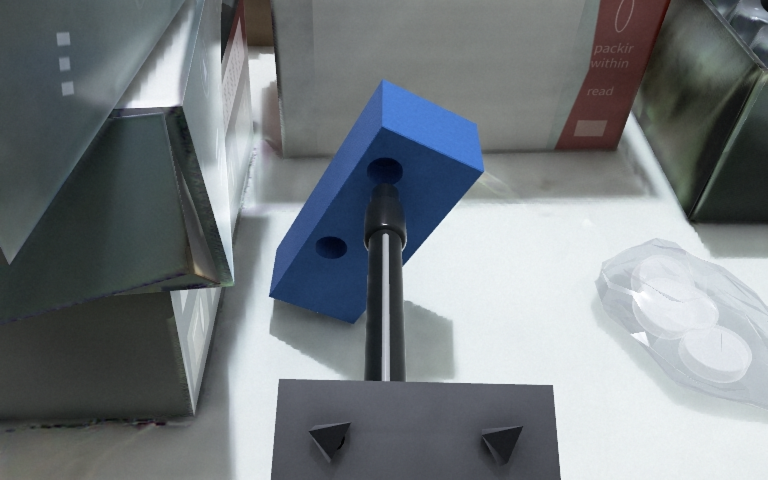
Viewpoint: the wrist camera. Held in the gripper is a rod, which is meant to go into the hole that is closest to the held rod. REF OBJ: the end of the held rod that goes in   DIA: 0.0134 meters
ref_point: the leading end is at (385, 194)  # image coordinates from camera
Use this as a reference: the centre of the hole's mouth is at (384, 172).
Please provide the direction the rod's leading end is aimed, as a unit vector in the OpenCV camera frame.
[0.00, -0.56, 0.83]

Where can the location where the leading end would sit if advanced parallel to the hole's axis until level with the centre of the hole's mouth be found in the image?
(385, 182)

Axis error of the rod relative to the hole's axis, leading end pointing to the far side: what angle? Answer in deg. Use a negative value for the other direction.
11.7

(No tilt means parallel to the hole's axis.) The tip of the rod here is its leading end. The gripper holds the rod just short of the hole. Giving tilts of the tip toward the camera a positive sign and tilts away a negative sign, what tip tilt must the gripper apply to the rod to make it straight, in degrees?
+11.7°

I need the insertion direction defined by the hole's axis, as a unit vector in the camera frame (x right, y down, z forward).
[0.00, -0.72, 0.70]

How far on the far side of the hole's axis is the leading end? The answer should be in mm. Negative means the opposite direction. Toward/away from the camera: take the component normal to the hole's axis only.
6.4

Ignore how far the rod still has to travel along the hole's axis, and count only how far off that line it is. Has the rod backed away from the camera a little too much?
Yes

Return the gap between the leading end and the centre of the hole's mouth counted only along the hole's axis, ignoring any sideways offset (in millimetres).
8.5

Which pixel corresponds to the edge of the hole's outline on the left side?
(366, 172)

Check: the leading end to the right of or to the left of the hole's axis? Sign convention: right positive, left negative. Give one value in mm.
0.2

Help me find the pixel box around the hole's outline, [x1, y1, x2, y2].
[366, 157, 403, 185]

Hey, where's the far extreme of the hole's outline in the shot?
(384, 186)

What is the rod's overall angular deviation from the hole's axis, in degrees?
11.7
